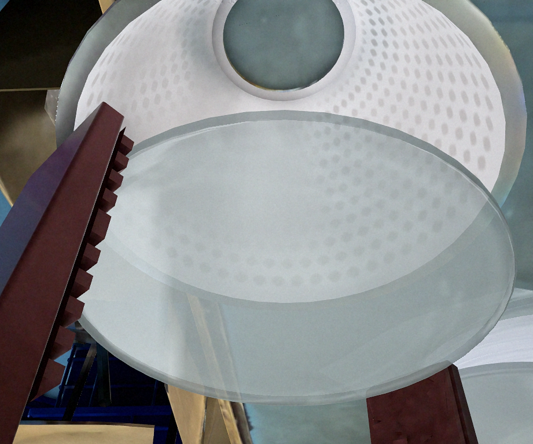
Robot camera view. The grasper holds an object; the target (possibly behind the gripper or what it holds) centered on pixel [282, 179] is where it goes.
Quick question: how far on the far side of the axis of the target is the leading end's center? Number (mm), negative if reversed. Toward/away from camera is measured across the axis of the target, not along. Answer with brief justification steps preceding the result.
Leading end at [279, 292], target at [282, 179]
Gap along the axis ≈ 5.3 mm
Pushed straight on, it lands at [279, 271]
Its miss has a component of 92.1 px away from the camera
Scale that way ≈ 3.71 px/mm
Offset = 92.1 / 3.71 = 24.8 mm
Answer: 24.8
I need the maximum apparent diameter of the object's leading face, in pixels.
452 px
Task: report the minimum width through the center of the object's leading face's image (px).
284 px
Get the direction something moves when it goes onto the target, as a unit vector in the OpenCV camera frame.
[0.06, -0.71, 0.70]
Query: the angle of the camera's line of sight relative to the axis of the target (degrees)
41°
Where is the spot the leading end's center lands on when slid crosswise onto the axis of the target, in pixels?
[282, 200]
